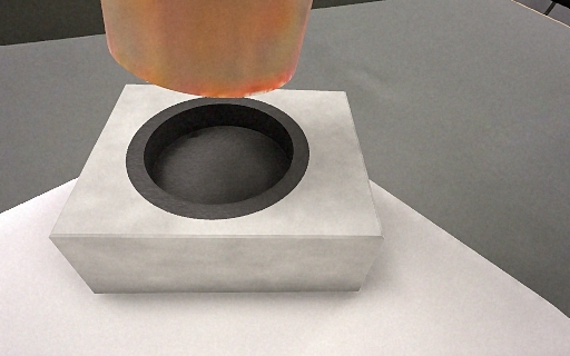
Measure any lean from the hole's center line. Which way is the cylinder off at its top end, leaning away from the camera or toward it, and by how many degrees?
Away from the camera, 1.9°

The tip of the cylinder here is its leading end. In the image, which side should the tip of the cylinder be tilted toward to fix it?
Right
